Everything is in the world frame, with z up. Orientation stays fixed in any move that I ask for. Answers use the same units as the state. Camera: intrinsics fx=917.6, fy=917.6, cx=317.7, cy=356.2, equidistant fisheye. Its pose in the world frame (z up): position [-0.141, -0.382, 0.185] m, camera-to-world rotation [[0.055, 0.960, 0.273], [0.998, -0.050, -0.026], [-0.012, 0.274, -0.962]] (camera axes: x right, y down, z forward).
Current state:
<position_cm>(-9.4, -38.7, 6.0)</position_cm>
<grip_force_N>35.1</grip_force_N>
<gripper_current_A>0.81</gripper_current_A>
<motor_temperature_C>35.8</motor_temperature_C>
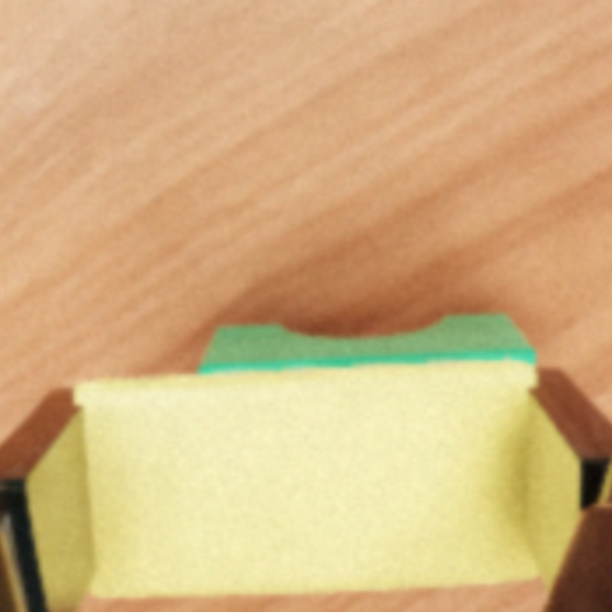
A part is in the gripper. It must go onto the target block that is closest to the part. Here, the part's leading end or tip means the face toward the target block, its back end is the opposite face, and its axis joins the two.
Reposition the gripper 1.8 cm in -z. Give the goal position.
(-9.4, -38.7, 4.2)
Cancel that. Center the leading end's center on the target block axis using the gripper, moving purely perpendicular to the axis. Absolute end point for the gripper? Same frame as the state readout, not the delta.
(-8.6, -37.7, 6.0)
